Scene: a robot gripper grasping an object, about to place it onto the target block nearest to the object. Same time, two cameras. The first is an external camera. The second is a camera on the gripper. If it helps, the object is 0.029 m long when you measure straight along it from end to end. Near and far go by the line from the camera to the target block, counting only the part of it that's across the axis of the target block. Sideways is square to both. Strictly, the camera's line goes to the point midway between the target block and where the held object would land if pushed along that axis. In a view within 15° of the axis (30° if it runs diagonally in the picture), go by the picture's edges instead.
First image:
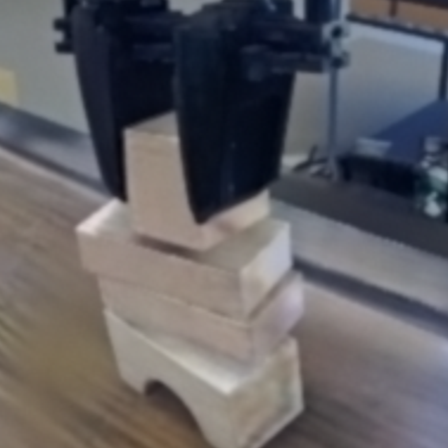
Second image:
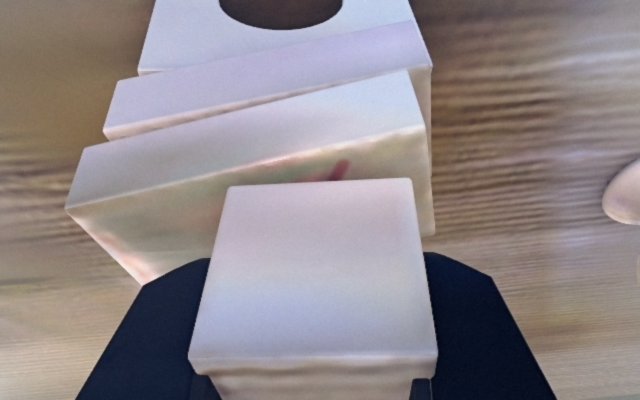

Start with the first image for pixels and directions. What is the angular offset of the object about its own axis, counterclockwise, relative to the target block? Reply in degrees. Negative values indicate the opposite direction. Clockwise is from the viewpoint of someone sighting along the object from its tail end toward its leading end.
-8.0
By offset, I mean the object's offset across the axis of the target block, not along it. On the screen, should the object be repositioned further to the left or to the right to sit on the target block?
It should be repositioned further to the left.
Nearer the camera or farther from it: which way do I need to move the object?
Farther from it.
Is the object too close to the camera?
Yes.
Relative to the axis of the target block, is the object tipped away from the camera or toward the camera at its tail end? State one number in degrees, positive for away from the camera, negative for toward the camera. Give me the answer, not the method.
8.1
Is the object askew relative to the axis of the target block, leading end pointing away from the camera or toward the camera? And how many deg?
toward, 8.1°
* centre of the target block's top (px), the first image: (179, 225)
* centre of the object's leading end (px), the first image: (200, 223)
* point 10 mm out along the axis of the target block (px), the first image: (175, 193)
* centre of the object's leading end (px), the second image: (325, 239)
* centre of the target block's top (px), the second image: (264, 224)
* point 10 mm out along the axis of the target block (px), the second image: (264, 272)
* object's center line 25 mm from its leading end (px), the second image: (320, 379)
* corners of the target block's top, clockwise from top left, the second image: (59, 209), (427, 125), (437, 236), (148, 294)
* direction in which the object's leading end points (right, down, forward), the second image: [0.03, -0.70, 0.71]
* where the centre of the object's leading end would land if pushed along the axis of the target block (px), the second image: (323, 221)
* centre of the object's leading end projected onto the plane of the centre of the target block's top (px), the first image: (202, 236)
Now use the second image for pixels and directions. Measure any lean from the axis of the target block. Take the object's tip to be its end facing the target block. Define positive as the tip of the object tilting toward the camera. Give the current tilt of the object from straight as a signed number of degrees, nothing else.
-5.0
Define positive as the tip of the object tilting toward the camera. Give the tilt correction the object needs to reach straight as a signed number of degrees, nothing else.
5.0
